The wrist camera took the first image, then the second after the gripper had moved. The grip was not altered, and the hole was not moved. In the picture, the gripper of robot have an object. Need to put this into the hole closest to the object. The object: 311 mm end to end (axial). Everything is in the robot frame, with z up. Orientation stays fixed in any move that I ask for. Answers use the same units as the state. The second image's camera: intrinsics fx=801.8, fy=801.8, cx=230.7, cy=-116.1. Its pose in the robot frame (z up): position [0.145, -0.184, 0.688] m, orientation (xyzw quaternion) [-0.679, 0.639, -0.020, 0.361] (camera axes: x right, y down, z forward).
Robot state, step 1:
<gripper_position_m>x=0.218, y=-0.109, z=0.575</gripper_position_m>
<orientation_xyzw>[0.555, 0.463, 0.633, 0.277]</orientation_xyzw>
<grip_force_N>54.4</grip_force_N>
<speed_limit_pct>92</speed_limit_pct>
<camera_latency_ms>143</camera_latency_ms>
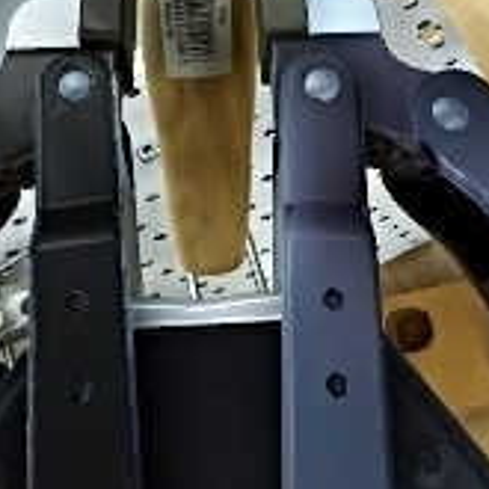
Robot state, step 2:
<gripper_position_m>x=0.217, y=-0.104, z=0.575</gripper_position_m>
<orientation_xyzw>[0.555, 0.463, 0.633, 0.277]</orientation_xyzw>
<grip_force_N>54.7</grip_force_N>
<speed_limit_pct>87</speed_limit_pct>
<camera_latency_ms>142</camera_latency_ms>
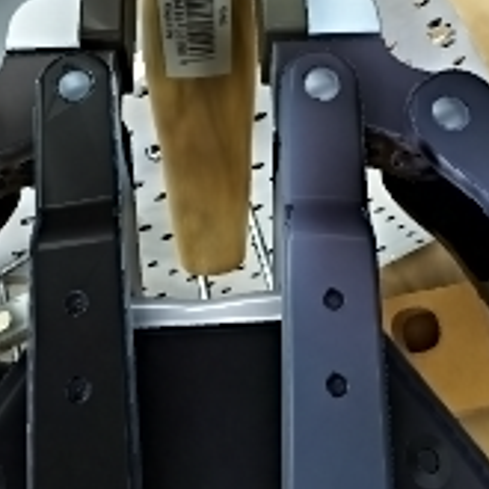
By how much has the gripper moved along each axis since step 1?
x=-0.001, y=0.005, z=0.000

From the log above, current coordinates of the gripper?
x=0.217, y=-0.104, z=0.575

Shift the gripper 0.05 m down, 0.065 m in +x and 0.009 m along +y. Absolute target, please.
x=0.282, y=-0.095, z=0.525
